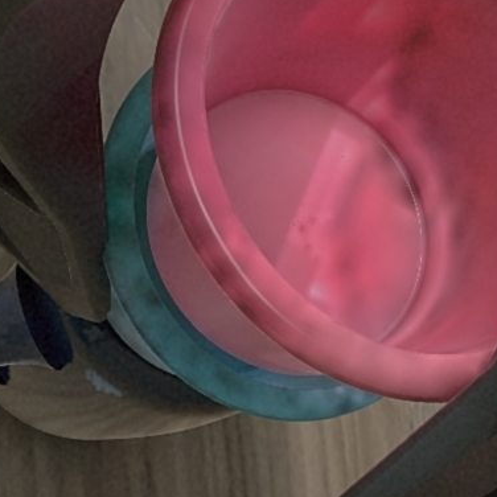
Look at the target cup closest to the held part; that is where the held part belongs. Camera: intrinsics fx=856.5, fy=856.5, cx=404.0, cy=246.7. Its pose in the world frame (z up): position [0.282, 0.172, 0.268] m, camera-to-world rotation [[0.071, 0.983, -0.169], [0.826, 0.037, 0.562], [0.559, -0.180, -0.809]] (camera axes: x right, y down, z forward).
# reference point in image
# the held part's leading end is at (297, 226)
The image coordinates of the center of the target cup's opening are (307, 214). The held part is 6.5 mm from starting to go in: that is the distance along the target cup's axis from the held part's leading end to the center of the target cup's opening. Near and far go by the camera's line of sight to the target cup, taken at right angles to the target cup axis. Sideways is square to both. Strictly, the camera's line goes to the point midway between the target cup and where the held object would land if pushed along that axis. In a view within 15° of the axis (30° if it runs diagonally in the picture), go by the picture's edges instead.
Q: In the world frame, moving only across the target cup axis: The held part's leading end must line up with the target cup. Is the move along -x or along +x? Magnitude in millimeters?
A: -x, 3.9 mm

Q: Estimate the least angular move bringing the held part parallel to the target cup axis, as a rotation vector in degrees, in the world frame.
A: [-5, 5, 0]

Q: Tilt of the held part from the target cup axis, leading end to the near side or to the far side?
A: Far side

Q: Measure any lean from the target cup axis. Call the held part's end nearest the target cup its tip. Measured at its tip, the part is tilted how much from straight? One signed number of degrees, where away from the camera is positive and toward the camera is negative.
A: +2°

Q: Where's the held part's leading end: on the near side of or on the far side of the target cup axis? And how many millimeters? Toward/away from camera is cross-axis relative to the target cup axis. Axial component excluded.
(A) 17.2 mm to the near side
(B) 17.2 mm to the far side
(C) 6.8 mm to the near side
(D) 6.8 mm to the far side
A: C

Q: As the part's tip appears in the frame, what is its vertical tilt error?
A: Tip tilted down

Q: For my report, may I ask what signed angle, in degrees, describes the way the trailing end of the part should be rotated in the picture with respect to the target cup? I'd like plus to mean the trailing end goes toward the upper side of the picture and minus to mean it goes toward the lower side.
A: -6°

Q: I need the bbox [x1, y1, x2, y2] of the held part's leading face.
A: [144, 88, 425, 376]

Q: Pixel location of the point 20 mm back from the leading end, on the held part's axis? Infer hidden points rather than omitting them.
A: (345, 190)

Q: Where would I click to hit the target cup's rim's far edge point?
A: (430, 160)

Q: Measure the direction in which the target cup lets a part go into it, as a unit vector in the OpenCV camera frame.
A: [-0.56, 0.18, 0.81]

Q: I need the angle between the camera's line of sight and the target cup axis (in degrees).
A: 31 degrees

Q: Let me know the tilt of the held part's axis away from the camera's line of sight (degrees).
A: 28 degrees

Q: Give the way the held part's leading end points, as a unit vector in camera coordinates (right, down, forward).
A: [-0.48, 0.26, 0.84]

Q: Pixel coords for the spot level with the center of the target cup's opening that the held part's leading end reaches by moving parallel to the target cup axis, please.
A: (280, 233)

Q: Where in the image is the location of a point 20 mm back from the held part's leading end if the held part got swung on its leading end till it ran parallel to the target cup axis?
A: (355, 201)

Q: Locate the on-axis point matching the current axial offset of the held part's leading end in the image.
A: (324, 207)

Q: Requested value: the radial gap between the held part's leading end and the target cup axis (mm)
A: 6.9 mm
